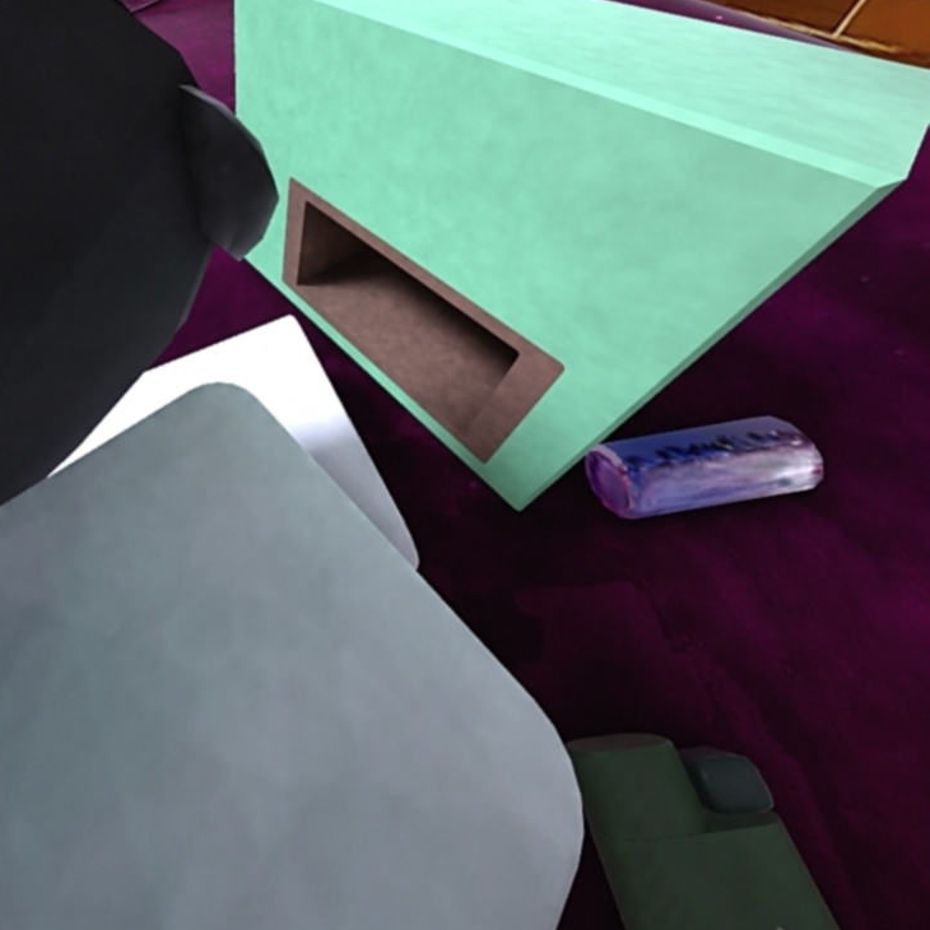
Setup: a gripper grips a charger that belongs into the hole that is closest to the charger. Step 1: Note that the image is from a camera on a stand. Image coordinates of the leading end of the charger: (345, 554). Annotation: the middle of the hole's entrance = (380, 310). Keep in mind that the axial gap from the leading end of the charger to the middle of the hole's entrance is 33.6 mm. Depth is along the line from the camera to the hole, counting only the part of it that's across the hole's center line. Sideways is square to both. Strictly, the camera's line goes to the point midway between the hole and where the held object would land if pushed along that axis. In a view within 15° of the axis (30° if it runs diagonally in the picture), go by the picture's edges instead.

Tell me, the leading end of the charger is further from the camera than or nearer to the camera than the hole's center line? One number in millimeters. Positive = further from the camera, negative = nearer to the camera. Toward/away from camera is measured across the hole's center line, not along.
-10.3
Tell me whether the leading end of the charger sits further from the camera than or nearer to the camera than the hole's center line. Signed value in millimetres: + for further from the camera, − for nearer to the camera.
-10.3
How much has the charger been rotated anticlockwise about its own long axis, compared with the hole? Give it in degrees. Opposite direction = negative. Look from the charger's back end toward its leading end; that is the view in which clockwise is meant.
-1
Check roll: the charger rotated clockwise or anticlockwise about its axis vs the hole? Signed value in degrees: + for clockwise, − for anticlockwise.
1
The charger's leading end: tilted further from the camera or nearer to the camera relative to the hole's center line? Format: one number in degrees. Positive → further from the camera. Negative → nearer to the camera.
4
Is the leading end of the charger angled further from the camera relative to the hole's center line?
yes
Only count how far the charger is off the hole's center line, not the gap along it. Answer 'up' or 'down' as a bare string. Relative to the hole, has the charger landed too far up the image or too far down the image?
down
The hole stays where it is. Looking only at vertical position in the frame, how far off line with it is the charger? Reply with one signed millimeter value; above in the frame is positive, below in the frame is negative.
-22.4 mm
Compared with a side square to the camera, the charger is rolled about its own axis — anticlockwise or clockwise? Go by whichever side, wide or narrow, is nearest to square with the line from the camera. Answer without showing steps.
anticlockwise
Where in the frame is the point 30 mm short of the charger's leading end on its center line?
(77, 845)
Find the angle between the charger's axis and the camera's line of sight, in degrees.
70 degrees
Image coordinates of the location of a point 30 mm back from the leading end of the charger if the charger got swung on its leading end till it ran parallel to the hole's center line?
(73, 816)
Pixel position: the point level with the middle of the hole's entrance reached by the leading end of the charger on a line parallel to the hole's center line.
(509, 396)
